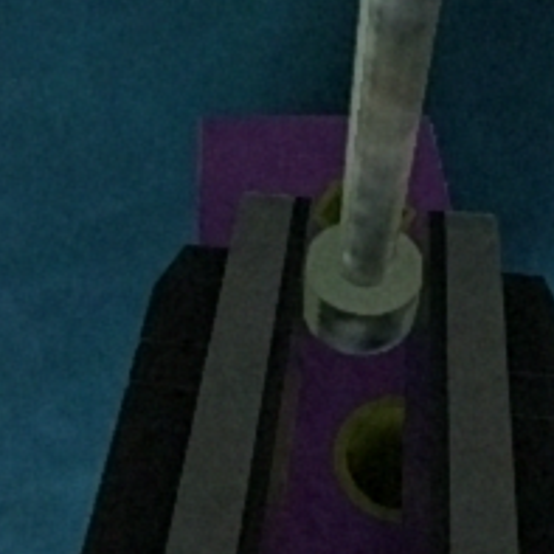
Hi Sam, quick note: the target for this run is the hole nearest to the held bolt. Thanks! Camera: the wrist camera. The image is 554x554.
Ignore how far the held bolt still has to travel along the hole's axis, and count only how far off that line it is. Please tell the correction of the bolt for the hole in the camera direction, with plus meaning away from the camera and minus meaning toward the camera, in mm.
-1 mm

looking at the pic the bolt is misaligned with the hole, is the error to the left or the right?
to the left

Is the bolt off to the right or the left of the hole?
It's off to the left.

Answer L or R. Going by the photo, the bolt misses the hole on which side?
L
